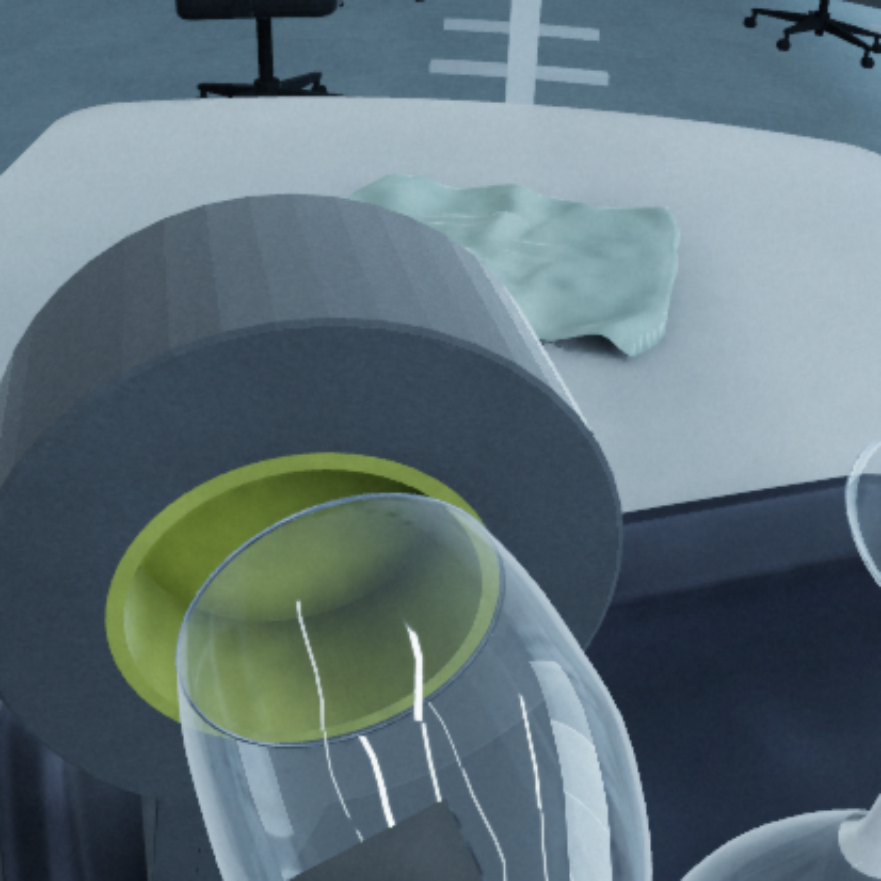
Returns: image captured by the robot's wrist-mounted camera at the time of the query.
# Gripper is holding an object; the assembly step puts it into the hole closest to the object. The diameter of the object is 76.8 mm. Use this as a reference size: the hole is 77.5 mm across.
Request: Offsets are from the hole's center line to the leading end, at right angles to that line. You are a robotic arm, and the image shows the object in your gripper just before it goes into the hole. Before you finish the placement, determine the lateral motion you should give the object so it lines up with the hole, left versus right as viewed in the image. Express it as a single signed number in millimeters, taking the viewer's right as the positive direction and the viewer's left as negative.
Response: -7 mm
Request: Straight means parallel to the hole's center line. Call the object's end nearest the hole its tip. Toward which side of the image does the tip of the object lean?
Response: Left
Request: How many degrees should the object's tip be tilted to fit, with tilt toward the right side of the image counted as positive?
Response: 8°
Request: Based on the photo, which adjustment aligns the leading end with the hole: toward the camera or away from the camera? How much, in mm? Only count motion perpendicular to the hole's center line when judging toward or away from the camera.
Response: Away, 4 mm
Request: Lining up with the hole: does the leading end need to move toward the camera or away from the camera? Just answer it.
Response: Away
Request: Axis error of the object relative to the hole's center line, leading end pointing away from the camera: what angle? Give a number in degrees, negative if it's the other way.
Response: -2
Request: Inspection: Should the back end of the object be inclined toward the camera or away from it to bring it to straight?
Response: The back end should be inclined 2° toward the camera.
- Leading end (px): (345, 630)
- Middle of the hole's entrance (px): (306, 615)
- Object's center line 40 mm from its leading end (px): (413, 782)
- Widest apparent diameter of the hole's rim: 362 px
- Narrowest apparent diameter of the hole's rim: 256 px
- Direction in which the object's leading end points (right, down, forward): [-0.36, -0.73, 0.58]
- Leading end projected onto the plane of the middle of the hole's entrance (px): (336, 595)
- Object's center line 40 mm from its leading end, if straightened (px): (382, 786)
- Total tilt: 9 degrees
